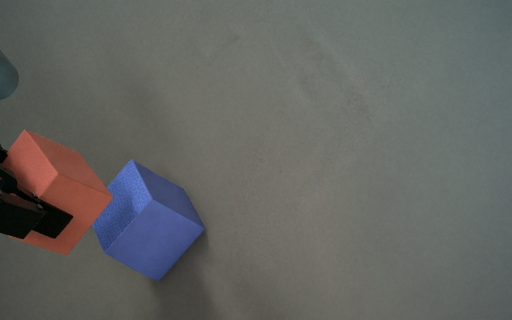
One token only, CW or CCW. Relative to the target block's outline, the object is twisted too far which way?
CCW
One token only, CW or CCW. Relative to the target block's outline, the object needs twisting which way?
CW
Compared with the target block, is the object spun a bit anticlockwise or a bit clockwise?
anticlockwise
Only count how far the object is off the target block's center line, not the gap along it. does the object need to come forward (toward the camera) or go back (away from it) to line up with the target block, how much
back, 14 mm
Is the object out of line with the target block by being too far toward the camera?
Yes
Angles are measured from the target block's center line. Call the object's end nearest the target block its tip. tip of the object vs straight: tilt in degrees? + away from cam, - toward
+11.0°
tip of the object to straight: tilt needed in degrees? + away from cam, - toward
-11.0°
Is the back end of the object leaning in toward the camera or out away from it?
toward
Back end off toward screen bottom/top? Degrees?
Toward screen bottom, 4.7°
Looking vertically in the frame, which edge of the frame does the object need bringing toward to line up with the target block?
The top edge
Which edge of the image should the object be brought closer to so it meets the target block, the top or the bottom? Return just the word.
top
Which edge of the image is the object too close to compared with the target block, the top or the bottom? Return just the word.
bottom
